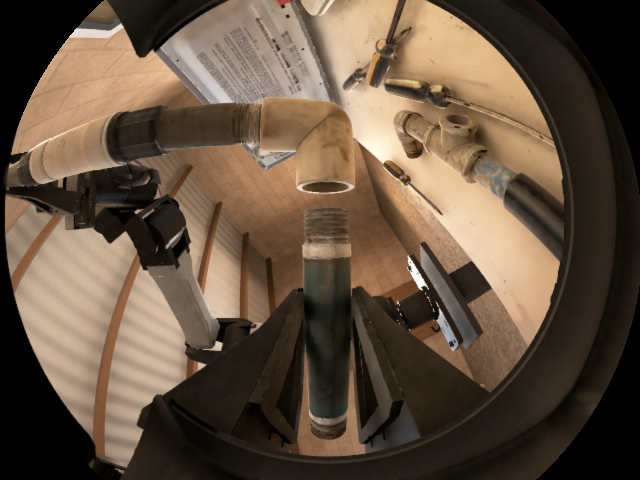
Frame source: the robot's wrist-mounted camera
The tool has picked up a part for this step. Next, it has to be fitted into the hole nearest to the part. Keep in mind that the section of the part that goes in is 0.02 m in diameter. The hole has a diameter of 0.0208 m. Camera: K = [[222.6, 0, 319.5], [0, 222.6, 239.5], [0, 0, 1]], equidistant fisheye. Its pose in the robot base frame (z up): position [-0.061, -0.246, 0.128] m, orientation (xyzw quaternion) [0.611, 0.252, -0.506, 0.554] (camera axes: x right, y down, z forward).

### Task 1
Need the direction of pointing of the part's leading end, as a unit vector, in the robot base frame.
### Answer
[-0.88, 0.25, -0.41]
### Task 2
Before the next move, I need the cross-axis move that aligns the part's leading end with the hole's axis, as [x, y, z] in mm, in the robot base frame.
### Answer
[-1.2, -3.3, 0.4]
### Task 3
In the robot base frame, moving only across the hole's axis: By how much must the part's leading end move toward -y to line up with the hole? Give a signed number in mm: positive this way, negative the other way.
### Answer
3.3
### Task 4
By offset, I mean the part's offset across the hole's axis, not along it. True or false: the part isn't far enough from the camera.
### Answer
True
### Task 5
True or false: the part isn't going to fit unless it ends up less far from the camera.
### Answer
False
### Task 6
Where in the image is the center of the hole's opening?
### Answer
(325, 187)
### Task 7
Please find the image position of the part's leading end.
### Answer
(326, 211)
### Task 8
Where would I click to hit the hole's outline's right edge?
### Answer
(348, 187)
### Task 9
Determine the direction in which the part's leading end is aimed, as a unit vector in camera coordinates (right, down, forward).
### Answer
[-0.02, -1.00, 0.01]
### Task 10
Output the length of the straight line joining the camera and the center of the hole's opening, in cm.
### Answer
10.4 cm
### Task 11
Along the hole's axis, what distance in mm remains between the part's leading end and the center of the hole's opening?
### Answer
11.4 mm
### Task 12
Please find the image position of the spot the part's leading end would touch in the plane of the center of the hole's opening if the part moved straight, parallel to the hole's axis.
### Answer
(325, 186)
